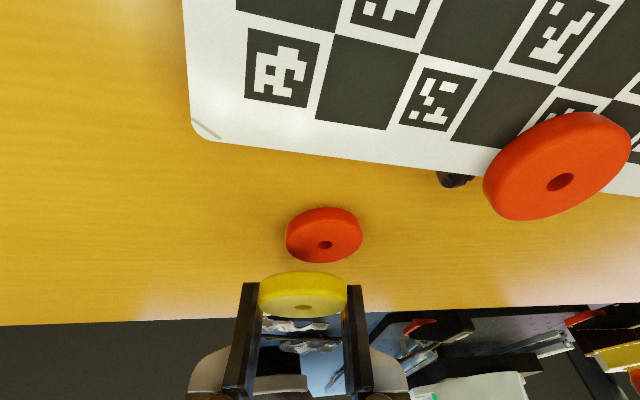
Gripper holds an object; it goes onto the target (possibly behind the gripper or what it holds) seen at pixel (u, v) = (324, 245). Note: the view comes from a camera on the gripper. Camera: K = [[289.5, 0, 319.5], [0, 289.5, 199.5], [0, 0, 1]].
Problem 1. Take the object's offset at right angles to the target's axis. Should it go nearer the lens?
No

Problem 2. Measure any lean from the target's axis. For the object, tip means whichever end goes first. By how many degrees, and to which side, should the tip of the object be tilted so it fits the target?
4° to the left

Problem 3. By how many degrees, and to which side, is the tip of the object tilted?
4° to the right

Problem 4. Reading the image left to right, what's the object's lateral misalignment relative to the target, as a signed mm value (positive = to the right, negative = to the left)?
-11 mm

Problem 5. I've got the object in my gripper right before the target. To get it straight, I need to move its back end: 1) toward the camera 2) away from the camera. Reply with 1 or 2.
1

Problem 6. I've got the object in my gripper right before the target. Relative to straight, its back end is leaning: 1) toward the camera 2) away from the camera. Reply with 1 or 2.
2

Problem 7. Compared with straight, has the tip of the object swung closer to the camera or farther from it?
closer
